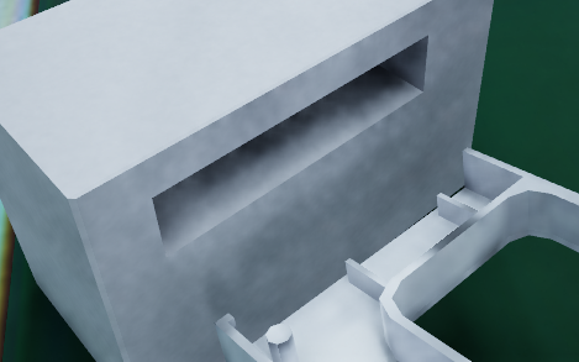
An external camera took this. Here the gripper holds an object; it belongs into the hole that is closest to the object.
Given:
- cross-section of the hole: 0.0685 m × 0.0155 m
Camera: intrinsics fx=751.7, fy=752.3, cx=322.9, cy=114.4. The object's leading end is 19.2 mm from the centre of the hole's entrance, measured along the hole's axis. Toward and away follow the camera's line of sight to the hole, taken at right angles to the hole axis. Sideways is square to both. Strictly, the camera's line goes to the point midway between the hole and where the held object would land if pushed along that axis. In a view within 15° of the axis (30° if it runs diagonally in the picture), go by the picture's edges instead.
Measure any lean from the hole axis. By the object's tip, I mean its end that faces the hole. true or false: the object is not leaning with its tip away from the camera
false

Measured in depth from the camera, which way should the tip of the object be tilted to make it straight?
Toward the camera

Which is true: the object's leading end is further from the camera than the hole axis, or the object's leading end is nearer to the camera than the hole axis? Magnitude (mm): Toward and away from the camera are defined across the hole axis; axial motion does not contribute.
8 mm further

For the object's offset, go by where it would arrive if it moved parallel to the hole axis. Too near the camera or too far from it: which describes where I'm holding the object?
Too far from it.

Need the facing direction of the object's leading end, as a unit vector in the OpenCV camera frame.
[-0.65, -0.30, 0.70]

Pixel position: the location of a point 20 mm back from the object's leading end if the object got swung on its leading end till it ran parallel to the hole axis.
(440, 313)

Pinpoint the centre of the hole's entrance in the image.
(308, 137)

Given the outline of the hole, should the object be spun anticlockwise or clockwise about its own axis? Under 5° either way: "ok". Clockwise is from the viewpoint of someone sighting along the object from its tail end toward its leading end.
ok

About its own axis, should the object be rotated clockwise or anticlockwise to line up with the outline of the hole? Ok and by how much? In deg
1.3° anticlockwise

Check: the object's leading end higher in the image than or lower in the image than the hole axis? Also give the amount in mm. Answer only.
11 mm lower

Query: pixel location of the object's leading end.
(359, 247)

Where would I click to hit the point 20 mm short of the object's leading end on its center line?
(439, 296)

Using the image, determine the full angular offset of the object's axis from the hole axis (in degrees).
12.6
